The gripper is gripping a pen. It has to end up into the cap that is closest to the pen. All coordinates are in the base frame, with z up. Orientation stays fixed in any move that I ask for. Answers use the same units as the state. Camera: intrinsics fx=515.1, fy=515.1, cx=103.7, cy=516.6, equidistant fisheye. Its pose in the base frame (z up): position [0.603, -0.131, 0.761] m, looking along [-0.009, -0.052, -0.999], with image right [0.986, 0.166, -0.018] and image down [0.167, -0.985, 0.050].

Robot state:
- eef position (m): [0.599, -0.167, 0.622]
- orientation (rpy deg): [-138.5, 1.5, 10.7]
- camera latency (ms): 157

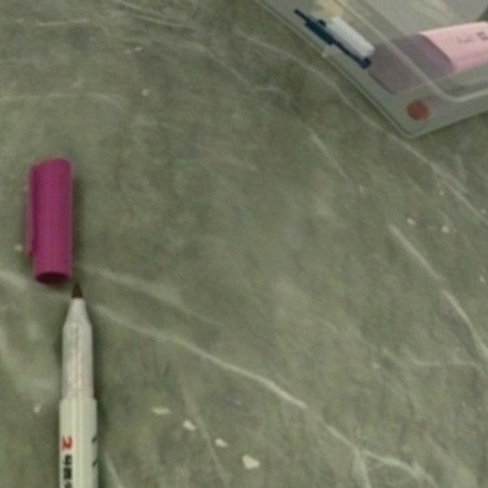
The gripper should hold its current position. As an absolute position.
[0.599, -0.167, 0.622]
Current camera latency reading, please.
157 ms
